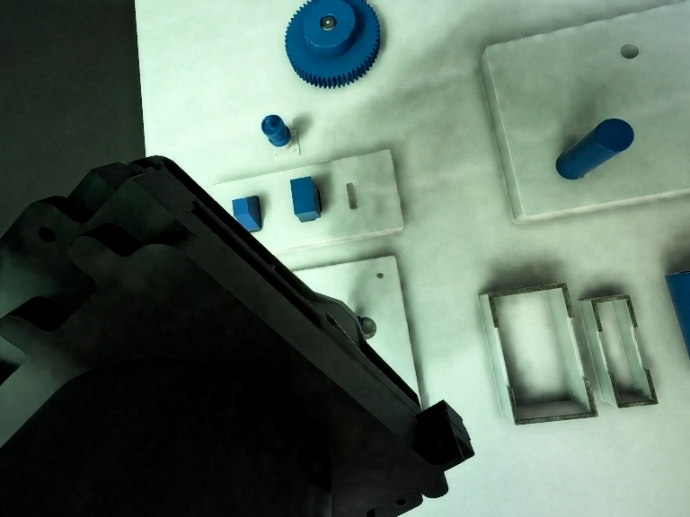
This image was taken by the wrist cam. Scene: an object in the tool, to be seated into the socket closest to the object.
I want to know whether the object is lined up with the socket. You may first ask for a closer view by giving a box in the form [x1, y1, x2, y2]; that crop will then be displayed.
[310, 290, 410, 390]
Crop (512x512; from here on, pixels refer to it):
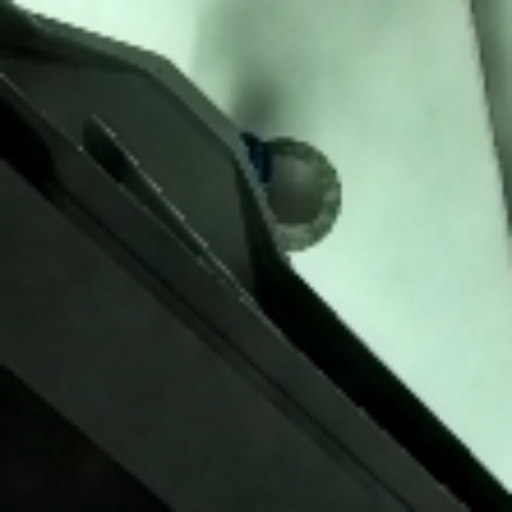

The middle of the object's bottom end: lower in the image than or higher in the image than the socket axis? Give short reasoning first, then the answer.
Leading end at (239, 167), socket at (284, 195)
Gap along the axis ≈ 4.4 mm
Pushed straight in, it lands at (243, 164)
Its miss has a component of 30.3 px up in the image
Scale that way ≈ 8.95 px/mm
Offset = 30.3 / 8.95 = 3.4 mm
Final answer: higher
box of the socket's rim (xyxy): [245, 156, 323, 235]
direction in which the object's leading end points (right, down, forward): [0.44, 0.17, 0.88]
